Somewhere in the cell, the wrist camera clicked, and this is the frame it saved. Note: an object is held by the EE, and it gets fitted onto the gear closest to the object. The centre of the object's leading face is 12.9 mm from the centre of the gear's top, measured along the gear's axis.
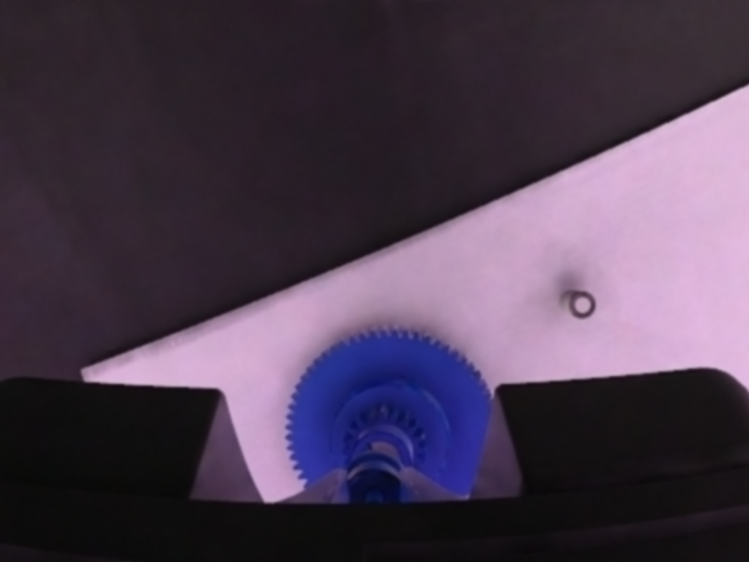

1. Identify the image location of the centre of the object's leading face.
(374, 478)
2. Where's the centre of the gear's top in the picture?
(380, 461)
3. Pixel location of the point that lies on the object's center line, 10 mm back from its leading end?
(374, 491)
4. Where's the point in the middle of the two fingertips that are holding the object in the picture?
(371, 483)
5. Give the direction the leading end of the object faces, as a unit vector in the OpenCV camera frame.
[-0.02, 0.16, 0.99]
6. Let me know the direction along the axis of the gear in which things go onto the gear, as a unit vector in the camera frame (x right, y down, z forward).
[0.05, 0.17, 0.98]
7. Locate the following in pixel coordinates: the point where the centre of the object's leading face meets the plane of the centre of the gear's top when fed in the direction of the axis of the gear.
(379, 464)
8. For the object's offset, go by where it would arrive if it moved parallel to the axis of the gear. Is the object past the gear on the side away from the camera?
Yes
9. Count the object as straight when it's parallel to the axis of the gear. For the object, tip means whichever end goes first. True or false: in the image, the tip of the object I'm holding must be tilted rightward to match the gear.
True
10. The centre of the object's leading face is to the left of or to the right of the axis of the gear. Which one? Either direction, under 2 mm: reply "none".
none
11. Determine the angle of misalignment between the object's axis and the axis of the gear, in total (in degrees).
4.6
